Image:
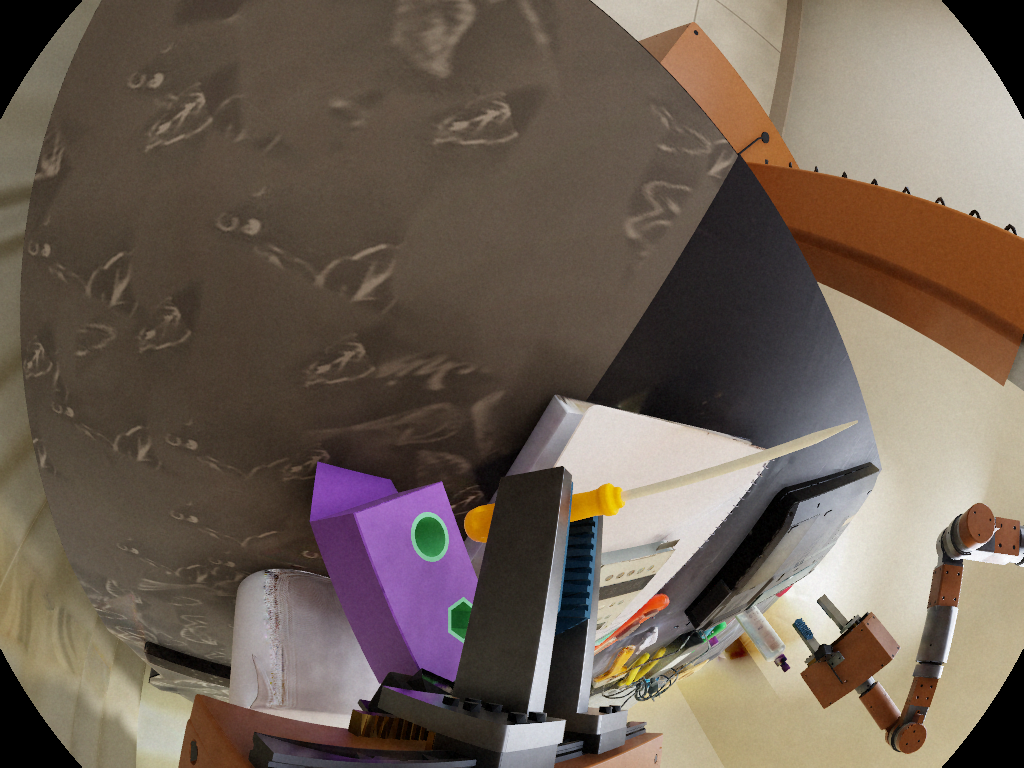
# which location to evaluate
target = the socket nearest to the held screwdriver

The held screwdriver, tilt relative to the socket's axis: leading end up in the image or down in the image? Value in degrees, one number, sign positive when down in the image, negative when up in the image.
-1
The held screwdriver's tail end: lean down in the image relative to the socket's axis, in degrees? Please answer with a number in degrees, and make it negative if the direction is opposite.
1
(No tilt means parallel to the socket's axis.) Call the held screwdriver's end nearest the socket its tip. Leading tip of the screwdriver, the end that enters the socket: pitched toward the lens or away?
Toward the lens
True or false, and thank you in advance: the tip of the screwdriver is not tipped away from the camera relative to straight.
True
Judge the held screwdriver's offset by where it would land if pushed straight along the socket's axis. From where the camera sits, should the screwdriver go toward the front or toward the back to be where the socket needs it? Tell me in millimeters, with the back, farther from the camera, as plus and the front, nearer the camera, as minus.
+4 mm
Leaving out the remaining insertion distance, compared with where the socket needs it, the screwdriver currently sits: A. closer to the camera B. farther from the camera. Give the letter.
A
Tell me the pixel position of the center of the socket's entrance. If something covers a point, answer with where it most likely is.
[430, 536]
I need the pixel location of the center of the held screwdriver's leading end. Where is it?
[470, 526]
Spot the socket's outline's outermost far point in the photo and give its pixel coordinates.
[445, 534]
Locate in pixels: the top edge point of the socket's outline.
[427, 516]
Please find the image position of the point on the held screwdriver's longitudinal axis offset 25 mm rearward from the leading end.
[527, 516]
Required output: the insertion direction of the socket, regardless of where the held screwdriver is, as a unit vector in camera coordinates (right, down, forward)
[-0.80, 0.34, 0.49]
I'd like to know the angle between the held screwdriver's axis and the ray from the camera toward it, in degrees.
51
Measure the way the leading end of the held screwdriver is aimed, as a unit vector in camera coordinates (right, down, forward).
[-0.83, 0.32, 0.46]
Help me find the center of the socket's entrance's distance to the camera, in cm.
17.3 cm
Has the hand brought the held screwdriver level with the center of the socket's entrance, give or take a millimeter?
No
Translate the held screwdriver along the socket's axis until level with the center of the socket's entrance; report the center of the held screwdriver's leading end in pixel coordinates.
[422, 533]
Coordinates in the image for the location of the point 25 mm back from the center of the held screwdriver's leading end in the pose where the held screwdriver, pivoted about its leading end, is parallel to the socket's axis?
[525, 516]
